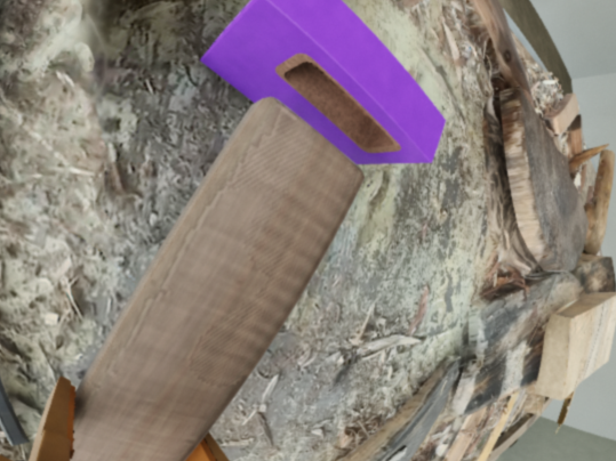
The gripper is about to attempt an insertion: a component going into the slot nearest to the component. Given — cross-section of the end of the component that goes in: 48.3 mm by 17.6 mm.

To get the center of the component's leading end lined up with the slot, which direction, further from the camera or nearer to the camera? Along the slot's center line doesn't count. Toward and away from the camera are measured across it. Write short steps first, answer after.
Leading end at (312, 137), slot at (340, 109)
Gap along the axis ≈ 19.5 mm
Pushed straight in, it lands at (335, 96)
Its miss has a component of 8.6 px nearer to the camera
Scale that way ≈ 1.27 px/mm
Offset = 8.6 / 1.27 = 6.8 mm
So: Further

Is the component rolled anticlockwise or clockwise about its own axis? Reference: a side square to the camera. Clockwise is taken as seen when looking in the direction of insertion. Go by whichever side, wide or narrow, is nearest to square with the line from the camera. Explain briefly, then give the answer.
Across its leading end, its midline runs from (262, 97) to (355, 173)
Square to the camera, that would run from (256, 106) to (367, 170)
So it's rolled about 24° clockwise
So: Clockwise

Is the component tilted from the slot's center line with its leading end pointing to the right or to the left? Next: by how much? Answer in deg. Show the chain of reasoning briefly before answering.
Leading end at (312, 137)
50 mm back along its center line: (239, 261)
If it were straight, that would be at (241, 262)
The difference has a component of 2.5 px to the left
At about 3.05 px/mm, that's 2.5 / 3.05 = 0.8 mm
Its rear end leans asin(0.8 / 50) = 1° that way, so its leading end points to the right
So: 1° right

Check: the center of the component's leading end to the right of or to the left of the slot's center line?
Left

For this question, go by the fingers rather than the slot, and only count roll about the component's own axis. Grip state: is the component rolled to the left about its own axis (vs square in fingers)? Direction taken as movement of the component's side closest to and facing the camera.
Yes

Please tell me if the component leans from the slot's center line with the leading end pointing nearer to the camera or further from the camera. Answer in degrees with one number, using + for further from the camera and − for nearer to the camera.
0

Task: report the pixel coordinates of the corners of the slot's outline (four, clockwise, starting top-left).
(280, 74), (309, 59), (397, 145), (363, 148)

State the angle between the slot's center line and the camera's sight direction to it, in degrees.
61

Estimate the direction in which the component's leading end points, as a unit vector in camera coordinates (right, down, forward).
[0.51, -0.82, 0.25]

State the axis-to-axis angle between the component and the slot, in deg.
1
